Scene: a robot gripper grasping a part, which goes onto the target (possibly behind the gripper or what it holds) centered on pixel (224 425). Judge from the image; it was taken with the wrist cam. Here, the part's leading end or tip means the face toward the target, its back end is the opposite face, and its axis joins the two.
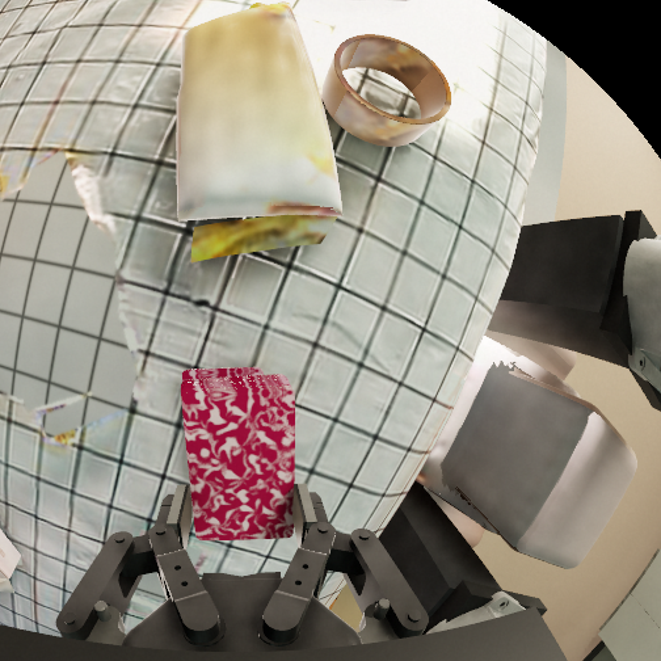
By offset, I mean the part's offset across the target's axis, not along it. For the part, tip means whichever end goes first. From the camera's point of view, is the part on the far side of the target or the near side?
The near side

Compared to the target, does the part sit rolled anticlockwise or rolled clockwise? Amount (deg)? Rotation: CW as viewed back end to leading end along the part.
Anticlockwise, 1°

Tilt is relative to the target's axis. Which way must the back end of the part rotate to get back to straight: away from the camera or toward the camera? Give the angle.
Away from the camera, 7°

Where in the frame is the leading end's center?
(238, 455)

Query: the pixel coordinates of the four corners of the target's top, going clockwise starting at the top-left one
(180, 370), (261, 366), (263, 476), (191, 478)

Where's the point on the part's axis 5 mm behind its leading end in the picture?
(238, 458)

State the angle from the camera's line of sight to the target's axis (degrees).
19°

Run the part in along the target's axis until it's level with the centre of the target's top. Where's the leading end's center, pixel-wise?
(240, 416)

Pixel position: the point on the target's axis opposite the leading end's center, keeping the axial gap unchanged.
(217, 467)

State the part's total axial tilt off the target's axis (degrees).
7°
